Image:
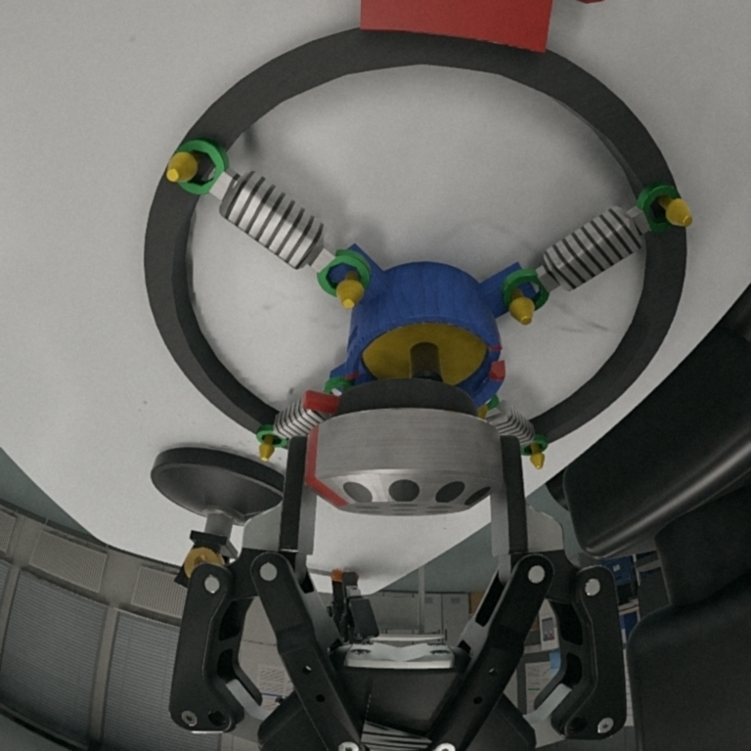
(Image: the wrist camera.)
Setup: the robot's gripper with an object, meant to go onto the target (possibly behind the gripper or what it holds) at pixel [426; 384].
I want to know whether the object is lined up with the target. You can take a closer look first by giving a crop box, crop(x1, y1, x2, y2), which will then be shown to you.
crop(310, 280, 600, 570)
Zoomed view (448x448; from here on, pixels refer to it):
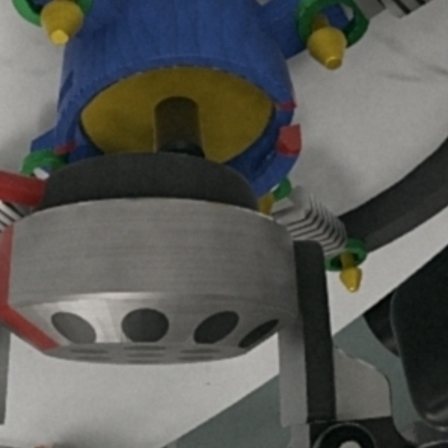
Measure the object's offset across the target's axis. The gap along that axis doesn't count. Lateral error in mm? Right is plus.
-8 mm
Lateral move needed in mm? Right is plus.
8 mm
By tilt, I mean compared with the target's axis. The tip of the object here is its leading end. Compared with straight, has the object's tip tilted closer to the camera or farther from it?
Closer to the camera.
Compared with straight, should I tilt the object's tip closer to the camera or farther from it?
Farther from the camera.
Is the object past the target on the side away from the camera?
No
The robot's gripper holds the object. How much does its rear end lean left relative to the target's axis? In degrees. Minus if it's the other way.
1
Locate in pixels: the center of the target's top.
(180, 161)
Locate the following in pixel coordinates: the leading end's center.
(144, 196)
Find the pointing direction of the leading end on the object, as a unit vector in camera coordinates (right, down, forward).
[0.02, -0.90, 0.44]
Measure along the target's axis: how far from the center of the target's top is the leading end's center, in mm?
11 mm
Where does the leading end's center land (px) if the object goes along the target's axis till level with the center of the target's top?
(144, 157)
